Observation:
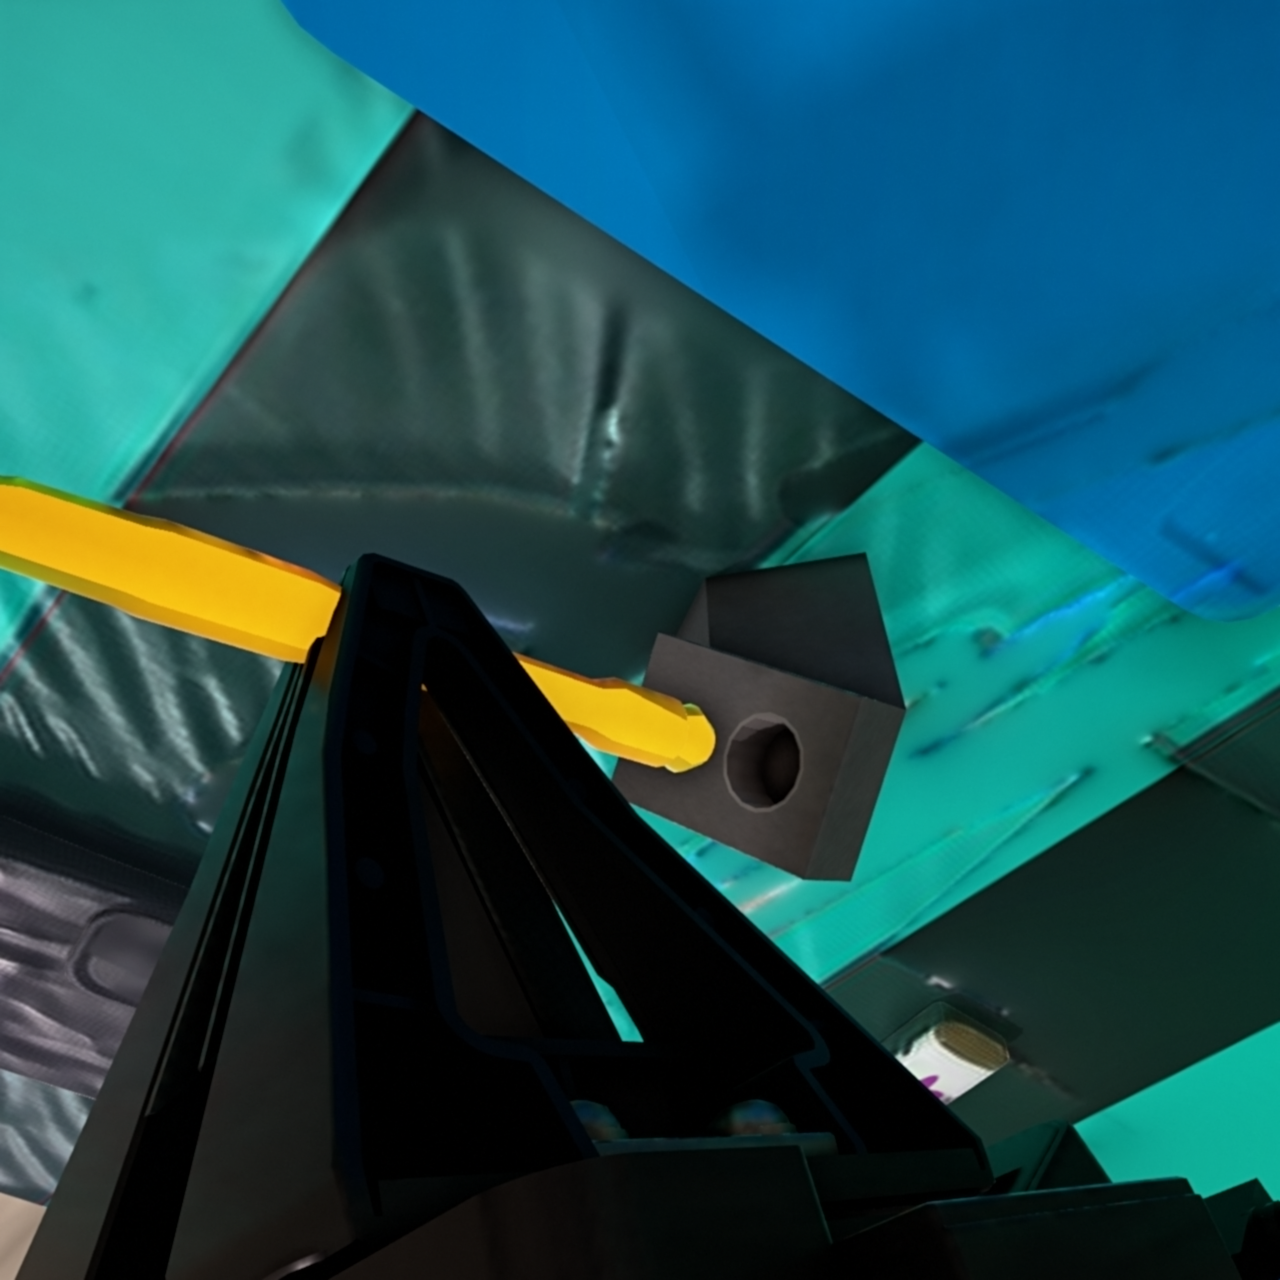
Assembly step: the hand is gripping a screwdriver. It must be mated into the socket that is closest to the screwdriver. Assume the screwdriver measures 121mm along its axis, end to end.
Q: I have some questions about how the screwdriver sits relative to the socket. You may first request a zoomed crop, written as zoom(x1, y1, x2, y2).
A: zoom(510, 520, 930, 940)
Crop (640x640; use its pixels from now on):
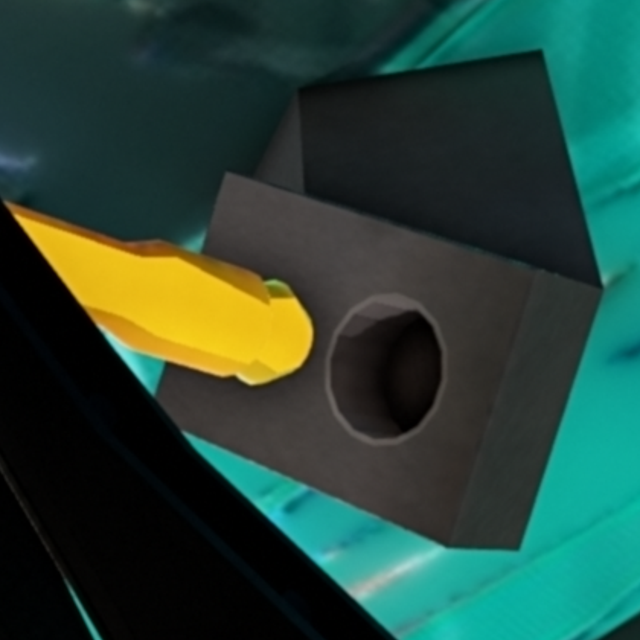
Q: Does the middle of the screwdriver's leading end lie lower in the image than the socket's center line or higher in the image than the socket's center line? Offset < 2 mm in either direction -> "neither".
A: neither
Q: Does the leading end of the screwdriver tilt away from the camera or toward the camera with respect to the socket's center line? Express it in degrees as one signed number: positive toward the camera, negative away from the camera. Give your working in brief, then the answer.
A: Leading end at (290, 340)
20 mm back along its center line: (125, 287)
If it were straight, that would be at (160, 315)
The difference has a component of 43.5 px away from the camera
At about 9.64 px/mm, that's 43.5 / 9.64 = 4.5 mm
Its back end leans asin(4.5 / 20) = 13° that way, so its leading end points toward the camera
Answer: 13
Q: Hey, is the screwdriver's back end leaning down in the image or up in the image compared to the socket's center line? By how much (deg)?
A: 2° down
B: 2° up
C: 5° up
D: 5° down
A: C
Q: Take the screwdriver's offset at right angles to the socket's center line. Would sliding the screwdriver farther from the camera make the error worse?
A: Yes
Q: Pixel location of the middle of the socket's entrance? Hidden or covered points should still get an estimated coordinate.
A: (384, 369)
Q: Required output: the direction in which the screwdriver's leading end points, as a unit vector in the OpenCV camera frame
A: [0.72, 0.27, 0.64]
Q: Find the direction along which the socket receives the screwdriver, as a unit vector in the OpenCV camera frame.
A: [0.57, 0.17, 0.80]
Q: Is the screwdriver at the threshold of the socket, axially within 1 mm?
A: no
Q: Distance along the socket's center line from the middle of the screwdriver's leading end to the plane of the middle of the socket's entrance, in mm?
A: 9.6 mm
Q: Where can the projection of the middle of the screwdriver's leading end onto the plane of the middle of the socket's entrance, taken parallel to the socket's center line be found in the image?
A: (345, 351)
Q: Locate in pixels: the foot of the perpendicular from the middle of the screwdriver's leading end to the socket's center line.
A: (331, 359)
